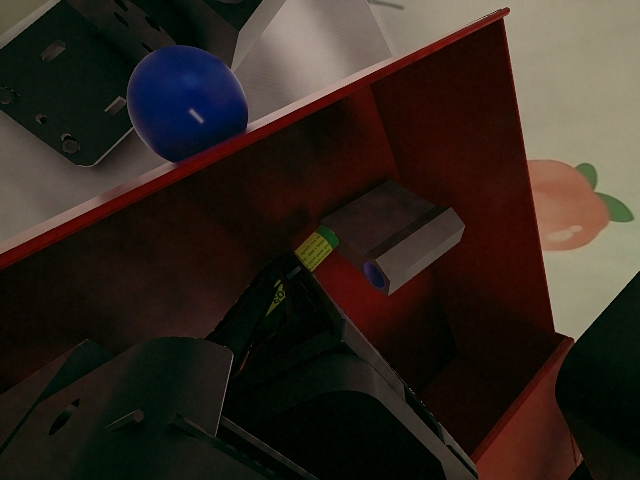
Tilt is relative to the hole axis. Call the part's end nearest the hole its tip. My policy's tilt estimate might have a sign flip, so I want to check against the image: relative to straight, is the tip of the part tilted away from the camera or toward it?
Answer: The tip is tilted toward the camera.
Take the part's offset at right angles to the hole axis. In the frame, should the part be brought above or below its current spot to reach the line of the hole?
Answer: Below
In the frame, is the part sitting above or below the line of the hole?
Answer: Above
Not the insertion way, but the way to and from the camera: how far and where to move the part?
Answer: 3 mm closer to the camera
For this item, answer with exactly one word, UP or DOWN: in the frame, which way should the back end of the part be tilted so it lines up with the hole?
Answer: UP
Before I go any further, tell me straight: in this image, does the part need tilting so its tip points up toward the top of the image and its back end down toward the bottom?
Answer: No
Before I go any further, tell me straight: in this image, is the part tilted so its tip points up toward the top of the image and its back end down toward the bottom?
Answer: Yes
